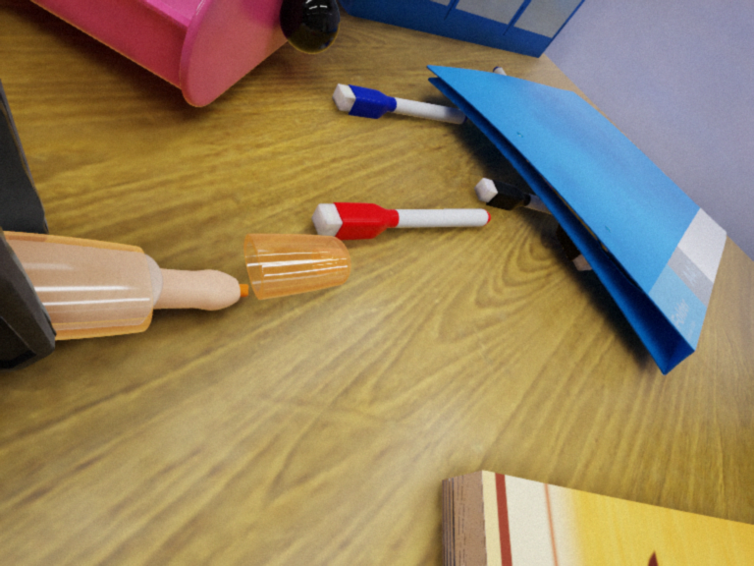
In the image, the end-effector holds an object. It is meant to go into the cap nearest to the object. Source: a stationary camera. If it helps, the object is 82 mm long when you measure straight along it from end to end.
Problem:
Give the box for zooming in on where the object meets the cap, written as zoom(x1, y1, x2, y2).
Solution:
zoom(110, 200, 310, 400)
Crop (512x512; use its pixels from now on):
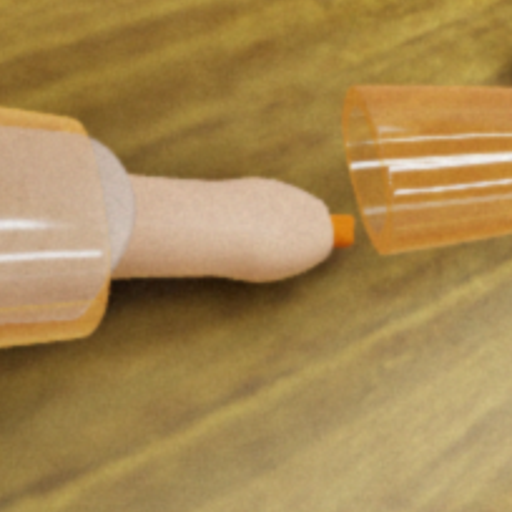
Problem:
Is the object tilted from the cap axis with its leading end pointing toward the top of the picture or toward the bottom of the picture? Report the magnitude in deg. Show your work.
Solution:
Leading end at (356, 231)
30 mm back along its center line: (113, 226)
If it were straight, that would be at (100, 260)
The difference has a component of 33.8 px toward the top of the picture
At about 8.75 px/mm, that's 33.8 / 8.75 = 3.9 mm
Its tail end leans asin(3.9 / 30) = 7° that way, so its leading end points toward the bottom of the picture
=> down, 7 degrees
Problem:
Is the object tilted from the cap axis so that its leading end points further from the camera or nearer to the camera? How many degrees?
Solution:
further, 15 degrees
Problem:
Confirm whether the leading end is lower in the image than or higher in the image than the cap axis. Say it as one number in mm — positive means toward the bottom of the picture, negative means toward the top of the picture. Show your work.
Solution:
Leading end at (356, 231), cap at (366, 168)
Gap along the axis ≈ 3.0 mm
Pushed straight in, it lands at (378, 228)
Its miss has a component of 61.1 px toward the bottom of the picture
Scale that way ≈ 7.32 px/mm
Offset = 61.1 / 7.32 = 8.3 mm
=> 8.3
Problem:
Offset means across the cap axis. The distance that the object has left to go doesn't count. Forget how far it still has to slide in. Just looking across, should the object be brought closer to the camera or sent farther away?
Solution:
farther away
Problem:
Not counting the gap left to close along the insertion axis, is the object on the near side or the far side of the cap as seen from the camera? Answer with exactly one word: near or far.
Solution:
near
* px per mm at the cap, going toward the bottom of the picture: 7.3
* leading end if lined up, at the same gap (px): (344, 170)
